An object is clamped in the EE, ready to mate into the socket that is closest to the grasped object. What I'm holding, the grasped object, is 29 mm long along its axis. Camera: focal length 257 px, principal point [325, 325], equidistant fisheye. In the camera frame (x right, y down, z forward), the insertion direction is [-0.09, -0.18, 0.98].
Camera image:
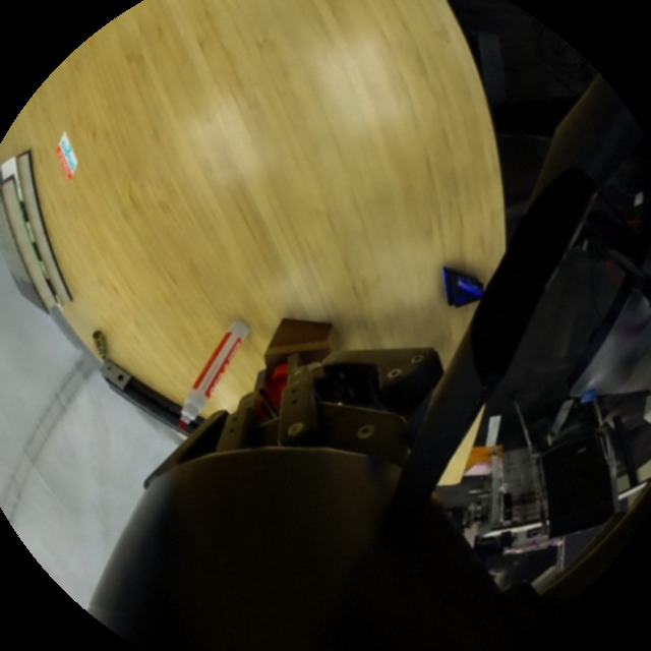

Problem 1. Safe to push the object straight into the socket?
No. Swing the object's back end 3° to the left, pivoting on its leading end. Then guide it straight in.

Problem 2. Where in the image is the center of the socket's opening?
[286, 373]

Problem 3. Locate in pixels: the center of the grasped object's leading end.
[285, 373]

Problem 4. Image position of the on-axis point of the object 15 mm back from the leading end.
[285, 382]

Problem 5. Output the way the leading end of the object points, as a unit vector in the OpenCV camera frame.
[-0.15, -0.19, 0.97]

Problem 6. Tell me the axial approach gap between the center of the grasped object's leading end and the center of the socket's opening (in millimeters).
1.2

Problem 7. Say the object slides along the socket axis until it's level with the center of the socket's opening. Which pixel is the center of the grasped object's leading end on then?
[285, 373]
